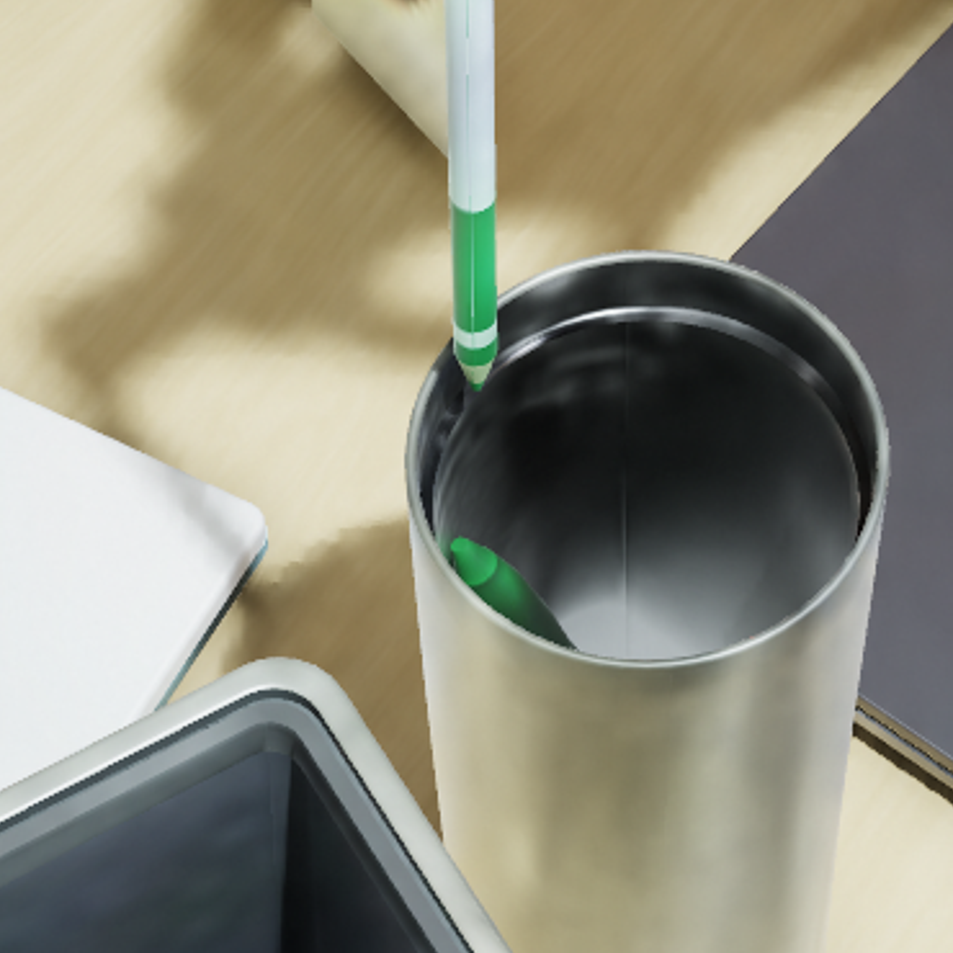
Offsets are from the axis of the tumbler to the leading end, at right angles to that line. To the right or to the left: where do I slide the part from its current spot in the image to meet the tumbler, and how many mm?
To the right, 27.7 mm
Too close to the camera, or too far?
Too far.
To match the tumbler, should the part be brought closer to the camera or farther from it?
Closer
